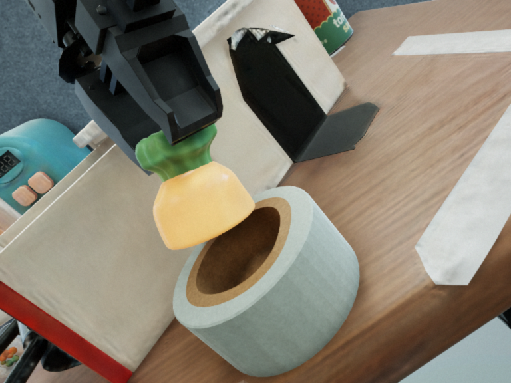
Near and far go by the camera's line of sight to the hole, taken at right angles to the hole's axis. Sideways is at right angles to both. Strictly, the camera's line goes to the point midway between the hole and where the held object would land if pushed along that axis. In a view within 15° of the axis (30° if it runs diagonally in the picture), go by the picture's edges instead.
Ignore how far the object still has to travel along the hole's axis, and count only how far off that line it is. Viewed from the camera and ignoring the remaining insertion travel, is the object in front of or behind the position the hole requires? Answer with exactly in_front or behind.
behind

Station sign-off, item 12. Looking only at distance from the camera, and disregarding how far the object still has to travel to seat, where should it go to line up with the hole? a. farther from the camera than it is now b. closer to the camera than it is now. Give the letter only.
b

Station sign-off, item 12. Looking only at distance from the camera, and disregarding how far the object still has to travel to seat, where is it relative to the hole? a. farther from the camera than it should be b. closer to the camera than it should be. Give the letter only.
a

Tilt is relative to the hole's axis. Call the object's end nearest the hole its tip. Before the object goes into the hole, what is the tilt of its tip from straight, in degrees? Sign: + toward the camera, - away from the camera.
+10°

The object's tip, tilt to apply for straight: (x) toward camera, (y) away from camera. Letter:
y

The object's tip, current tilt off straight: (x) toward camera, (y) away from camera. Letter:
x

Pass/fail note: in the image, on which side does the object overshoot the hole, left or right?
Left

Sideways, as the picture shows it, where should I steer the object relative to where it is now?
Further right

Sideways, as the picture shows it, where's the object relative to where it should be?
Too far left

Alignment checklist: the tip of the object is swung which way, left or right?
left

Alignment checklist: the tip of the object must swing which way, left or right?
right
